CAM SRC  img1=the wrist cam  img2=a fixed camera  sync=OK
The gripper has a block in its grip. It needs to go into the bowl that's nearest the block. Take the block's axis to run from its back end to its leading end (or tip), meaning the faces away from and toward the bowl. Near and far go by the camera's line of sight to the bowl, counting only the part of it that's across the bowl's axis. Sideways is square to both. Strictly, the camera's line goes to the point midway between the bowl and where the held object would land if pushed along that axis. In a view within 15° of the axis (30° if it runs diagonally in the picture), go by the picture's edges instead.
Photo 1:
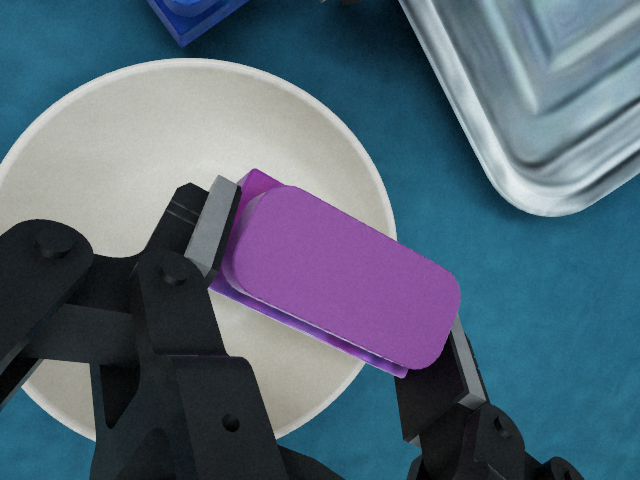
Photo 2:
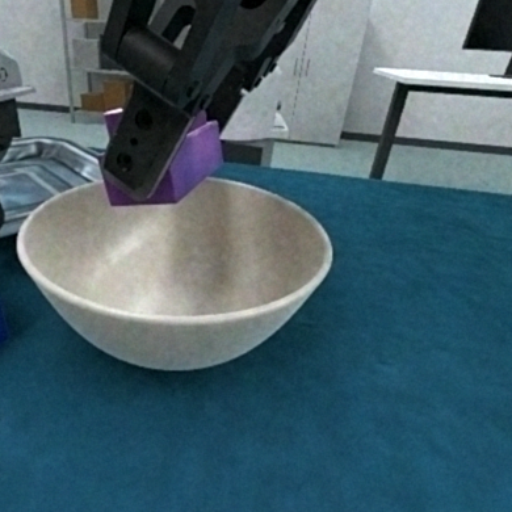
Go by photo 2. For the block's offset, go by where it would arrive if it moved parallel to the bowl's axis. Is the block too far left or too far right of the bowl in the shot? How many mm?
Left, 2 mm
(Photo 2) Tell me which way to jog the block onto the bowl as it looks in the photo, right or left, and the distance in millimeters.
Right, 2 millimeters
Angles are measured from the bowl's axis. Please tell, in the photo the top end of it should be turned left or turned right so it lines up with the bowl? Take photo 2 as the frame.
right
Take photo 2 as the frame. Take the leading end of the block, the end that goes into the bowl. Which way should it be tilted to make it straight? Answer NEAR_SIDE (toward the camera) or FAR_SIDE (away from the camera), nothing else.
FAR_SIDE
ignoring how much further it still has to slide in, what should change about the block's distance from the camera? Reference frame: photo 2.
make it closer
